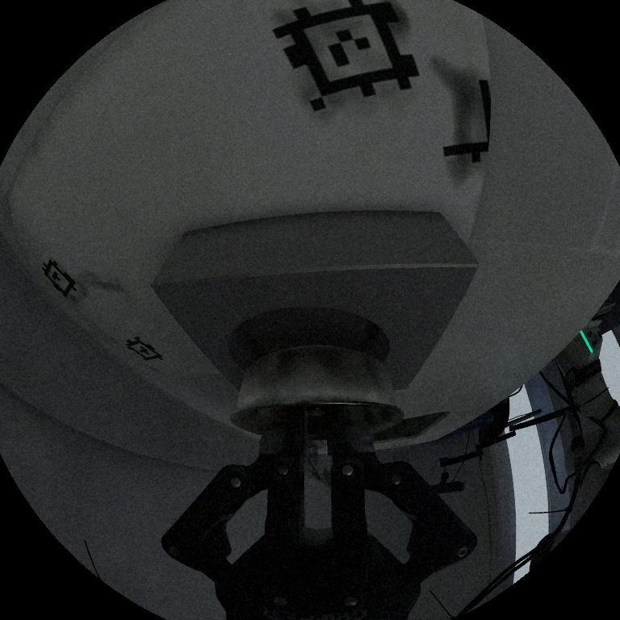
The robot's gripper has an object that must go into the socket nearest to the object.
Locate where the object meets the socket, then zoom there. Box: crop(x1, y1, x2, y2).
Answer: crop(160, 180, 490, 510)
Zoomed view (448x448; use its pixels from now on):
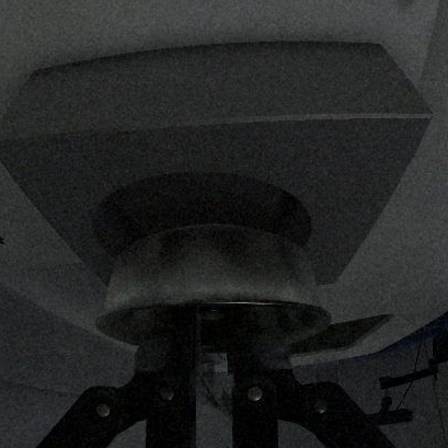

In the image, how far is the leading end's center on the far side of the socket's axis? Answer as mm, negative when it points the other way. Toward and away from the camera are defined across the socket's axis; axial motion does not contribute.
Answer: 12.5

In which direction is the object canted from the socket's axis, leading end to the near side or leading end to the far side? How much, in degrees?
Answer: far side, 1 degree

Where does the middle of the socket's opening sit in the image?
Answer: (201, 242)

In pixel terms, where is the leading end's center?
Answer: (212, 259)

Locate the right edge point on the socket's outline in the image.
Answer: (307, 240)

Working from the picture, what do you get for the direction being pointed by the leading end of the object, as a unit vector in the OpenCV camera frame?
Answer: [0.00, -0.76, 0.65]

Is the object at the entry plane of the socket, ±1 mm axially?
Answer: yes

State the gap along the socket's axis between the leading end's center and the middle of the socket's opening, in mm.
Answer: 0.4 mm

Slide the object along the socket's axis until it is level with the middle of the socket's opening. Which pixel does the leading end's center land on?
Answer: (212, 258)
